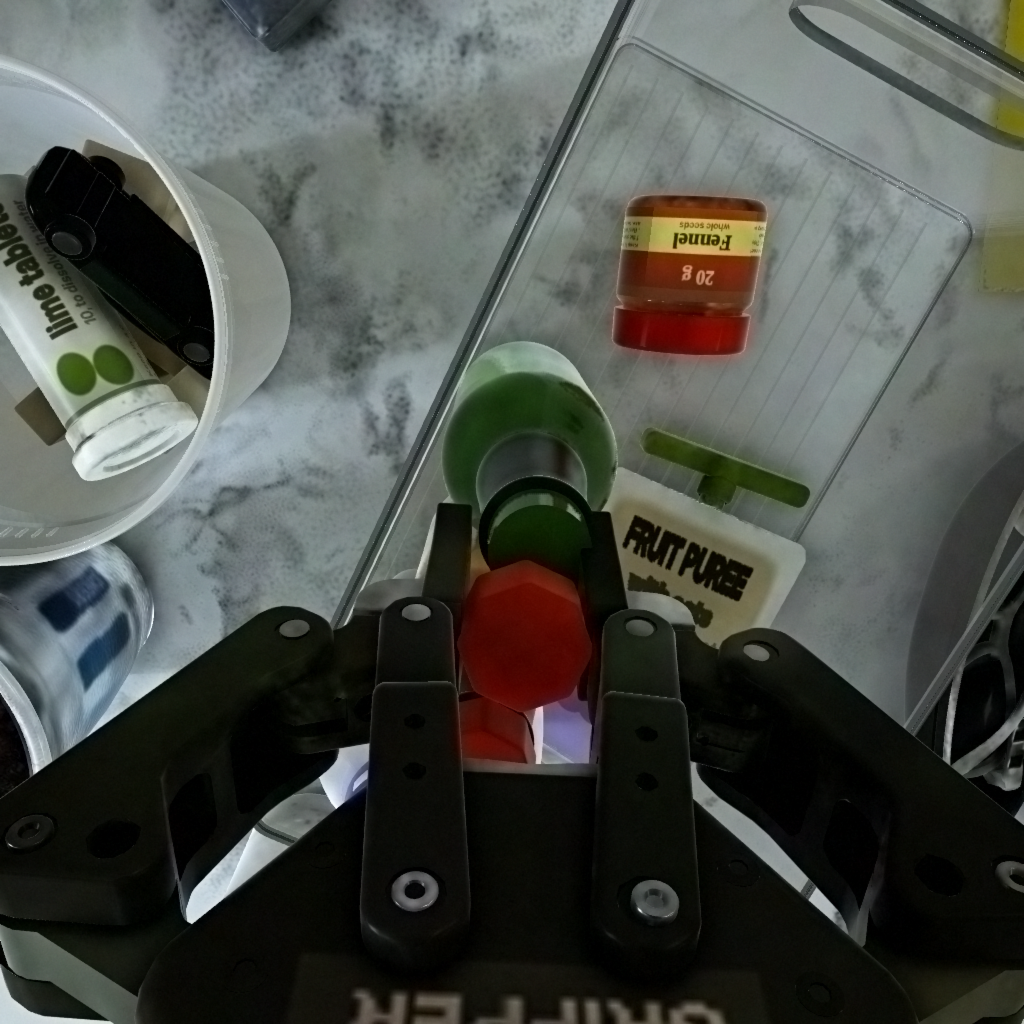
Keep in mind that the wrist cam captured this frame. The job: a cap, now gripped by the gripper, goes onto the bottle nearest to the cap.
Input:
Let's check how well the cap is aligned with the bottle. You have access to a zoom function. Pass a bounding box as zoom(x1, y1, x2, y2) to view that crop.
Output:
zoom(330, 400, 680, 750)
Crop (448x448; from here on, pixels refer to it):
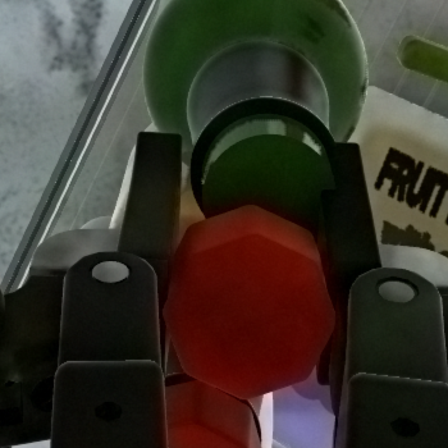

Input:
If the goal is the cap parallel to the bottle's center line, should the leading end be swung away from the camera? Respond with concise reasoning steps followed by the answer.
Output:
If it were straight, the cap would be seen about 22° from end-on
It's seen about 17° from end-on
Its rear end leans 22 - 17 = 5° towards the camera, so its leading end points away from the camera
Answer: no

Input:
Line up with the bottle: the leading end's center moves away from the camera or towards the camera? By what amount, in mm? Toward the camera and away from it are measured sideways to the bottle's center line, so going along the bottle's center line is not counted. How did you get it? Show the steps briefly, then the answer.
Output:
Leading end at [246, 286], bottle at [269, 199]
Gap along the axis ≈ 5.3 mm
Pushed straight on, it lands at [245, 273]
Its miss has a component of 72.3 px away from the camera
Scale that way ≈ 6.33 px/mm
Offset = 72.3 / 6.33 = 11.4 mm
Answer: towards, 11.4 mm

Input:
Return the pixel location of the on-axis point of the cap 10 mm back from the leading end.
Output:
[248, 308]

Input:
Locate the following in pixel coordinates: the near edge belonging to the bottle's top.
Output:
[264, 133]

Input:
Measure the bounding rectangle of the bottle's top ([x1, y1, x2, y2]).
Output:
[201, 133, 336, 262]

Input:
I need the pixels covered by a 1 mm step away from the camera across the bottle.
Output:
6.4

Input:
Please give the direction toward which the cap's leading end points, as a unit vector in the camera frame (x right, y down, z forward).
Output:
[-0.02, -0.18, 0.98]

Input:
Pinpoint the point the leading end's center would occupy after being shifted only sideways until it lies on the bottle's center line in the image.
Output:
[270, 210]

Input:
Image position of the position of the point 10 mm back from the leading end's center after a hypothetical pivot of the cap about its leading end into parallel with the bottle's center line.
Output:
[247, 313]
